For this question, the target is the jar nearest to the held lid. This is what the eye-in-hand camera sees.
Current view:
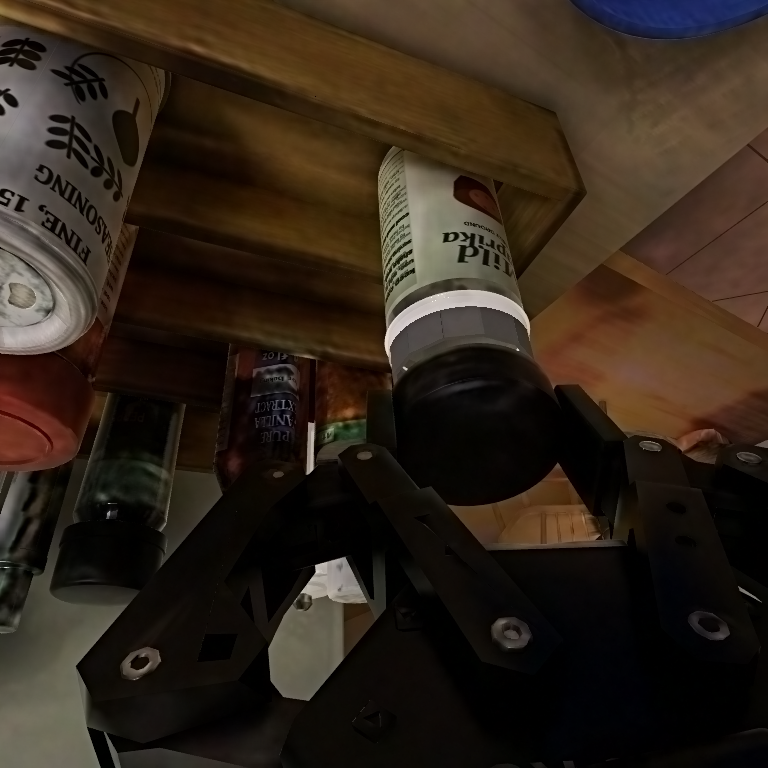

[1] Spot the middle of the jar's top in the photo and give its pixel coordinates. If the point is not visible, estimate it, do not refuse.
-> (462, 378)

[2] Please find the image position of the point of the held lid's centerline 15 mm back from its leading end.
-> (477, 446)

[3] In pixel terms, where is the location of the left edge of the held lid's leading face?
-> (386, 427)

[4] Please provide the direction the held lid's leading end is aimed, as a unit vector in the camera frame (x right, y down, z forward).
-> [-0.04, -0.61, 0.79]

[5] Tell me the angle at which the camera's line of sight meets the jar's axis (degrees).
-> 56.3°

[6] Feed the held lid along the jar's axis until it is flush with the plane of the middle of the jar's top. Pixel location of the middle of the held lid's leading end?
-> (463, 378)

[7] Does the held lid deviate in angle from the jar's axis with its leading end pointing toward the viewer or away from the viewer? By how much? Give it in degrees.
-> Away, 18.2°

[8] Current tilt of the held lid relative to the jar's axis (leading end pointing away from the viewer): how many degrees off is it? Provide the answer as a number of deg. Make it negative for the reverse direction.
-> +18.2

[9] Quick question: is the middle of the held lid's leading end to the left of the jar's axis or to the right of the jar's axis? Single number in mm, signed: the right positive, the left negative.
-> +0.4

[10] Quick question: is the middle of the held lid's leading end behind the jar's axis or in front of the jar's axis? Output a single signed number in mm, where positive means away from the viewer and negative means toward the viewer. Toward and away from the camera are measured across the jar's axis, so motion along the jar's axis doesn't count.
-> -0.1

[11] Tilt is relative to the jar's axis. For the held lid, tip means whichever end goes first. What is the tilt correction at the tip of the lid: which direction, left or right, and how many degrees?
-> Right, 3.0°

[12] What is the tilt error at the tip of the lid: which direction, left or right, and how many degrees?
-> Left, 3.0°
